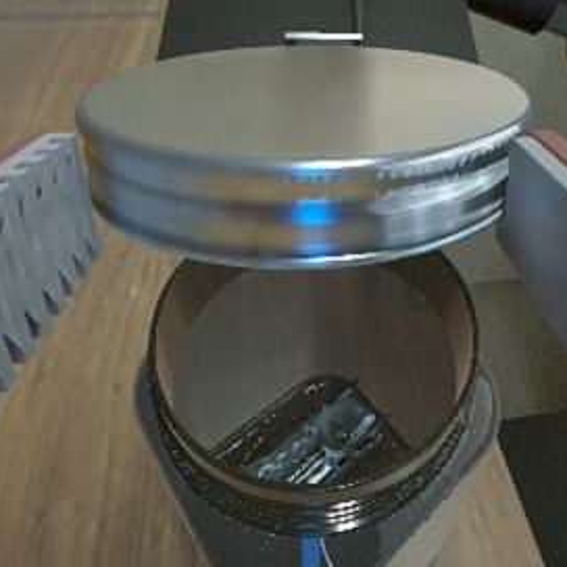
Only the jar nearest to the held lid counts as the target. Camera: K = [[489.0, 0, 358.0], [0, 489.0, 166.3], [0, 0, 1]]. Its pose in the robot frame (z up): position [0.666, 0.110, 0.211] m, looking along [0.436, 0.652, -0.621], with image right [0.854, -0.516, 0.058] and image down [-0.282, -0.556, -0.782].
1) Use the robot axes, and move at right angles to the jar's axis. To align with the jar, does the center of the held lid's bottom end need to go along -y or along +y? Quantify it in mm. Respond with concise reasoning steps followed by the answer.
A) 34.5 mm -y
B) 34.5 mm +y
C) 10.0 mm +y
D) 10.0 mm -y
Move right ≈ 0.6 mm, along [0.88, -0.47, 0.00]
Move to the far side ≈ -11.1 mm, along [0.47, 0.88, 0.00]
y: 0.6 × -0.47 + -11.1 × 0.88 = -10.0 mm
So: D
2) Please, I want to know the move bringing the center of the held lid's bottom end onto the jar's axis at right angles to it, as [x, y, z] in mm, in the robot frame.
[-4.6, -10.1, 0.0]
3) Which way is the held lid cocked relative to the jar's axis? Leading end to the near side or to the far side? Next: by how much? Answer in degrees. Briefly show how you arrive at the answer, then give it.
If it were straight, the held lid would be seen about 53° from end-on
It's seen about 68° from end-on
Its upper end leans 68 - 53 = 15° to the far side, so its leading end points to the near side
So: 15° to the near side
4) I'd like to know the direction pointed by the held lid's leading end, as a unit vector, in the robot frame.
[-0.10, -0.24, -0.96]
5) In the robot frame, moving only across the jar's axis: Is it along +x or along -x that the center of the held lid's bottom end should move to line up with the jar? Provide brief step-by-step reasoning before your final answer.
Move right ≈ 0.6 mm, along [0.88, -0.47, 0.00]
Move to the far side ≈ -11.1 mm, along [0.47, 0.88, 0.00]
x: 0.6 × 0.88 + -11.1 × 0.47 = -4.7 mm
So: -x
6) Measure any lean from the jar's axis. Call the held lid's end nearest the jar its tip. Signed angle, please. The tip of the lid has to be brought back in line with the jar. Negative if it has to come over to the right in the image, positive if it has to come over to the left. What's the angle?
2°
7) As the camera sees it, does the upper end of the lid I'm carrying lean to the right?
No
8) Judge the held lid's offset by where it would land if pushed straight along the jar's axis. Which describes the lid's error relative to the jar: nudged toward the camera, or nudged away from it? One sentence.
It's nudged away from the camera.
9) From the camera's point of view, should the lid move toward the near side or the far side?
Toward the near side.
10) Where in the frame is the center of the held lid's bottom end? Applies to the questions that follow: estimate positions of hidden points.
(317, 155)
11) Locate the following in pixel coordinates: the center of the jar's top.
(318, 309)
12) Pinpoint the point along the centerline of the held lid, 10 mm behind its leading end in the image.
(316, 109)
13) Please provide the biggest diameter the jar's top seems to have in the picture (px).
335
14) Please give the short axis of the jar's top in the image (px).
291
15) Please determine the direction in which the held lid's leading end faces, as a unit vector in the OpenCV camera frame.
[-0.01, 0.92, 0.40]
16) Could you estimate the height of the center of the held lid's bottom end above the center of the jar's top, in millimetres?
37.3
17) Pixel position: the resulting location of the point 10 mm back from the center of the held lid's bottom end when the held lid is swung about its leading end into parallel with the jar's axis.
(317, 114)
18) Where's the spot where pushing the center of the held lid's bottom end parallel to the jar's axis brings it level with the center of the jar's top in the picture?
(316, 272)
